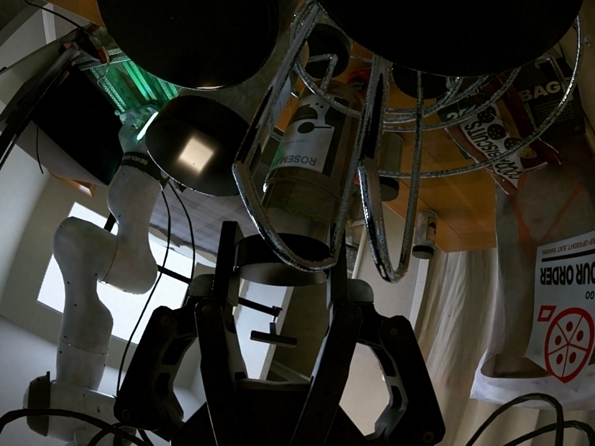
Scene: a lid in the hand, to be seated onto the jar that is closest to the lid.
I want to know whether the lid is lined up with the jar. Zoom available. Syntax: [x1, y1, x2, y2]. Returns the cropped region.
[200, 140, 370, 310]
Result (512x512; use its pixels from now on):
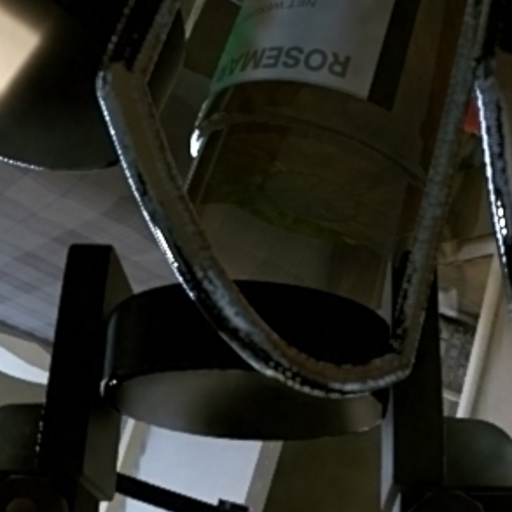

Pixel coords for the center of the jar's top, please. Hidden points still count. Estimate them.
(307, 194)

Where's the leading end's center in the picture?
(250, 334)

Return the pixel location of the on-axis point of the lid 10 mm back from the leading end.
(246, 395)

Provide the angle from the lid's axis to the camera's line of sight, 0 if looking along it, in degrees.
71°

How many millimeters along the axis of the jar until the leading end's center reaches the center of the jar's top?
26.1 mm

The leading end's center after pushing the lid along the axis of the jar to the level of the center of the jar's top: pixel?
(295, 190)

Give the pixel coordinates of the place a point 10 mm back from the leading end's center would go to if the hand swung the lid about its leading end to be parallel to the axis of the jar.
(231, 394)

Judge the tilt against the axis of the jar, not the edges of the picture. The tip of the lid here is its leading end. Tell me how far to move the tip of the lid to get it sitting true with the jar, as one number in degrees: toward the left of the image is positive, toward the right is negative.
-13°

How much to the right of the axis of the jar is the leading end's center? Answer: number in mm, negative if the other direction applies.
-2.1

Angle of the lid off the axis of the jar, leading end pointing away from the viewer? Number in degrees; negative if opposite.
6

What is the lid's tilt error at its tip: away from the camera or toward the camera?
The tip is off by 6° away from the camera.
